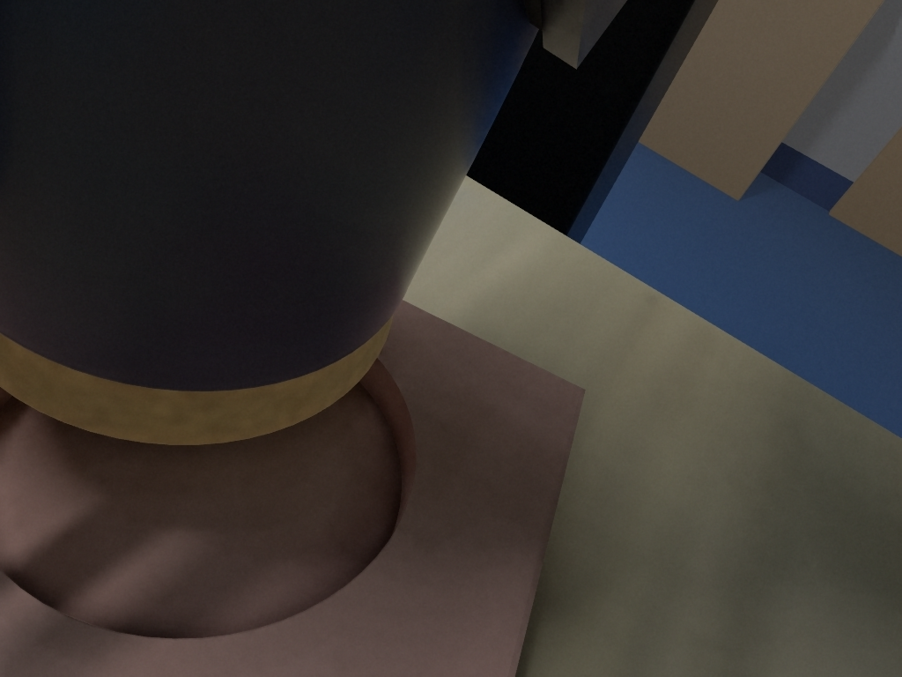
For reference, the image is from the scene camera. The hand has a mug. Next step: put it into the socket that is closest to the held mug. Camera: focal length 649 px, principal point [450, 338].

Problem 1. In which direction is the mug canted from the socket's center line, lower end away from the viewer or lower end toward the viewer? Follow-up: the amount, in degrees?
away, 7°

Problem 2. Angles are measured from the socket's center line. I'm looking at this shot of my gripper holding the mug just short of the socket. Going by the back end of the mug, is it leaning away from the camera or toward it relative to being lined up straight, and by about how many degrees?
Toward the camera, 7°

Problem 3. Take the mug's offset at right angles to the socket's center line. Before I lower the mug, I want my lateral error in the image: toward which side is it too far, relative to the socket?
The left.

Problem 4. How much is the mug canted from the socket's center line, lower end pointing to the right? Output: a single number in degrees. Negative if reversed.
-1

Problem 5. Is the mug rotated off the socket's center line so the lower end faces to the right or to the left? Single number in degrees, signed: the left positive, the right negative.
1

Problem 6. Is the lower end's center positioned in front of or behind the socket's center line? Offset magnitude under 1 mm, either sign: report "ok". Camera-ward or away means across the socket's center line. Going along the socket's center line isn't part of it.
behind
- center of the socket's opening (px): [215, 423]
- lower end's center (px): [193, 262]
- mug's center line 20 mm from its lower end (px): [201, 179]
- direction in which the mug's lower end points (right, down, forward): [-0.35, 0.59, 0.72]
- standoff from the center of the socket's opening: 20.0 mm
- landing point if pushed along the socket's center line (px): [188, 336]
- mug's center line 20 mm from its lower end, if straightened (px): [200, 169]
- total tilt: 7°
